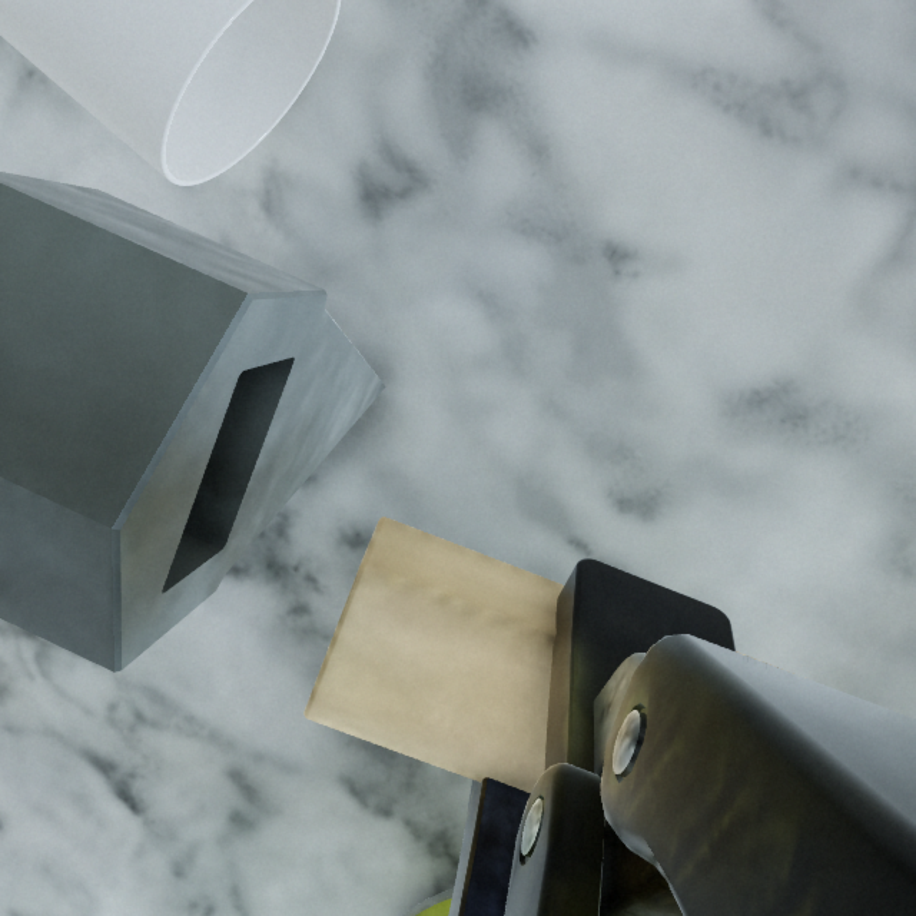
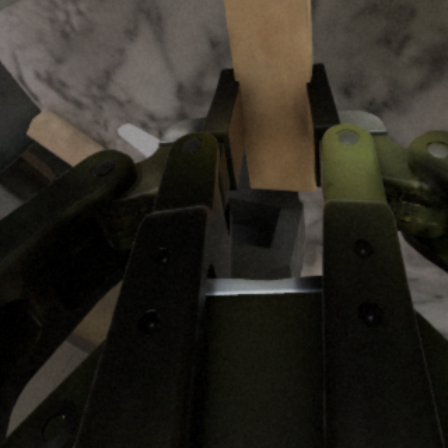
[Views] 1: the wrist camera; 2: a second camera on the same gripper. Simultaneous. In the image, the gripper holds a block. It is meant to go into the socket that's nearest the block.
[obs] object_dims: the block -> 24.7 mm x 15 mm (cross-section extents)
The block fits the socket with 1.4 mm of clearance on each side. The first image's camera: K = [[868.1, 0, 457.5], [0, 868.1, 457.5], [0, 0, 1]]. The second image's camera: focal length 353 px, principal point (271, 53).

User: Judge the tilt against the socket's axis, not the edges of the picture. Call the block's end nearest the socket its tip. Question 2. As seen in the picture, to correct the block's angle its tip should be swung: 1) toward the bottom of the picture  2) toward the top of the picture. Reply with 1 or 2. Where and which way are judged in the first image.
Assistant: 2
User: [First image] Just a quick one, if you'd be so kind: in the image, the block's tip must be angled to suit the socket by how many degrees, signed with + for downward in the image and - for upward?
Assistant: -4°
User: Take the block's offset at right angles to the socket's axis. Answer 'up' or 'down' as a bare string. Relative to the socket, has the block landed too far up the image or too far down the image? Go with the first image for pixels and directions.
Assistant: down
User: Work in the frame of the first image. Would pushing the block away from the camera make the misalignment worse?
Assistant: Yes
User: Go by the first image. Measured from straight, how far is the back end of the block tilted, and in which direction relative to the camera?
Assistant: 5°, away from the camera
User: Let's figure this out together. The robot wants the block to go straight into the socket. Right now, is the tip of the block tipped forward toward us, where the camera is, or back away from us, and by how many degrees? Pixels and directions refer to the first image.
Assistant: Forward toward us, 5 degrees.
